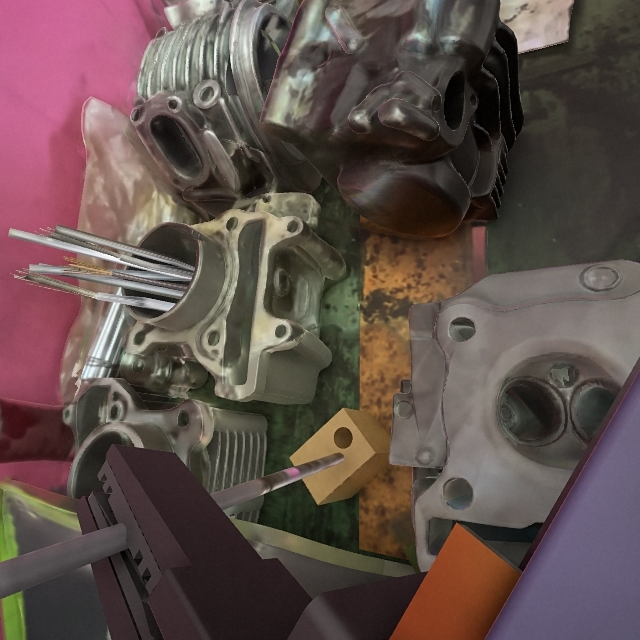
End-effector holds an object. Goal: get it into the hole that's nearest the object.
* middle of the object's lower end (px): (340,457)
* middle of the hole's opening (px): (343,437)
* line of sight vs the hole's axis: 25°
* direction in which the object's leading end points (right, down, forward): [0.34, 0.19, 0.92]
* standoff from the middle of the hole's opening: 12.9 mm
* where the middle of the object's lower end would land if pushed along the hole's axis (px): (350,457)
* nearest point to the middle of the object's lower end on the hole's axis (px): (331,437)
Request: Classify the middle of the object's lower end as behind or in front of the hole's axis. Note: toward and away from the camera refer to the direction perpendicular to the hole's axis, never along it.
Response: in front
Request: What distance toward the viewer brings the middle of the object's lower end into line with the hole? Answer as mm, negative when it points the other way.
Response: -4.4
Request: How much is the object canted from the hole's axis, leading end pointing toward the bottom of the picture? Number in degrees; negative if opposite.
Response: -5
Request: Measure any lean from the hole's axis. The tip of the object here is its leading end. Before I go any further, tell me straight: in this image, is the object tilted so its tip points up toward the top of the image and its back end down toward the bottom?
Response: Yes
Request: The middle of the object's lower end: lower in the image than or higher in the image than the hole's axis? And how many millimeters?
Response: lower, 9.5 mm
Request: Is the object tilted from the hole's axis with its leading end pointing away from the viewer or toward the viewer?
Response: away
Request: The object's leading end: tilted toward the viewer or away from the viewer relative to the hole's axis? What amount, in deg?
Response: away, 8°
